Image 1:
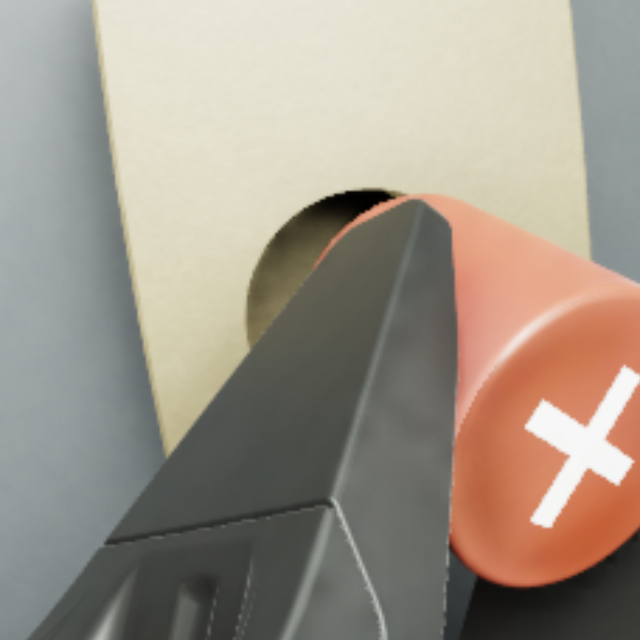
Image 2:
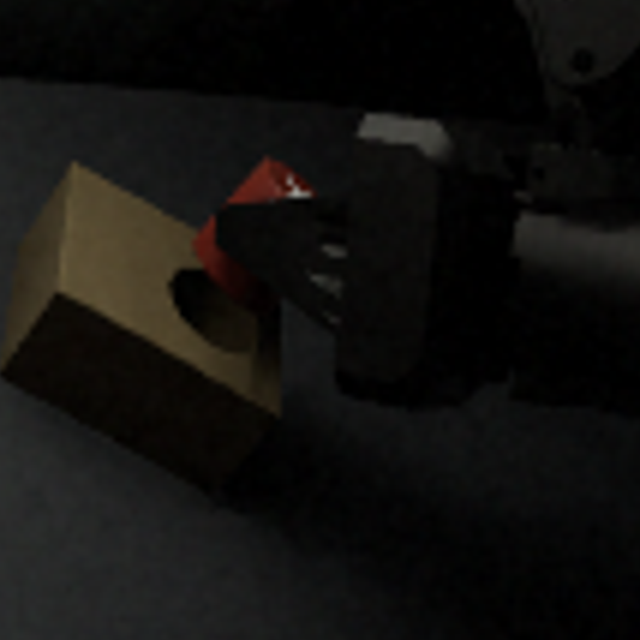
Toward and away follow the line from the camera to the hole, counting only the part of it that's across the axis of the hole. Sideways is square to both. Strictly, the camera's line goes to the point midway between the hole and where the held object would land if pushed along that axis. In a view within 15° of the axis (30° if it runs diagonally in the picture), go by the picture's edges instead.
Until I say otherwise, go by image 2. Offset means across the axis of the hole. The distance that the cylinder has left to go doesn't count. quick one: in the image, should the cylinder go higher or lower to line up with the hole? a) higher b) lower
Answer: b

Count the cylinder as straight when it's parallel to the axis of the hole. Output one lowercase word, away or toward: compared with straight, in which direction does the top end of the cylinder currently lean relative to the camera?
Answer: away

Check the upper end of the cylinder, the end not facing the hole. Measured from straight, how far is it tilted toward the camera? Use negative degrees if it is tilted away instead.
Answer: -14°

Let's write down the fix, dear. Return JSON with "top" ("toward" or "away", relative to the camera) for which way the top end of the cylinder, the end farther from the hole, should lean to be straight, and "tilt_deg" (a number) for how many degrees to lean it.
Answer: {"top": "toward", "tilt_deg": 14}
